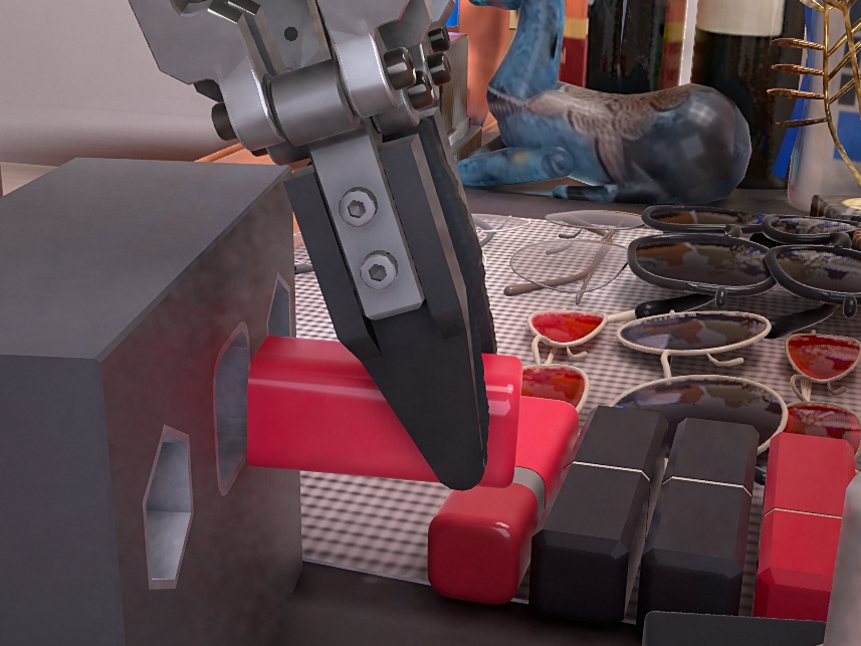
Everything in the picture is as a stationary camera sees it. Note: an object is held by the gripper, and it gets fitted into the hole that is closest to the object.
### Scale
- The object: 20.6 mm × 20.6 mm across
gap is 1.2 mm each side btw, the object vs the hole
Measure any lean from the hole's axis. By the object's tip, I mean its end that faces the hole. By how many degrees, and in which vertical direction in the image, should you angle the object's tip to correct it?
2° down
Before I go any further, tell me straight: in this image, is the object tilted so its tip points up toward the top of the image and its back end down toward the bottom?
Yes
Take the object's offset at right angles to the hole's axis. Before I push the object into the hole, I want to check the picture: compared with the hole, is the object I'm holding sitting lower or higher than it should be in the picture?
higher
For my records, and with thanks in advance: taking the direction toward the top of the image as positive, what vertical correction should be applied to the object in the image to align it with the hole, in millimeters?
-1.5 mm
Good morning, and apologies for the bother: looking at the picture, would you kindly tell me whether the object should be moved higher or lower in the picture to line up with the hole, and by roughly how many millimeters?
Lower, by 1.5 mm
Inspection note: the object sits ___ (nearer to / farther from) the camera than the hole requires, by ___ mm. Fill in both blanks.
Farther from, 8.6 mm
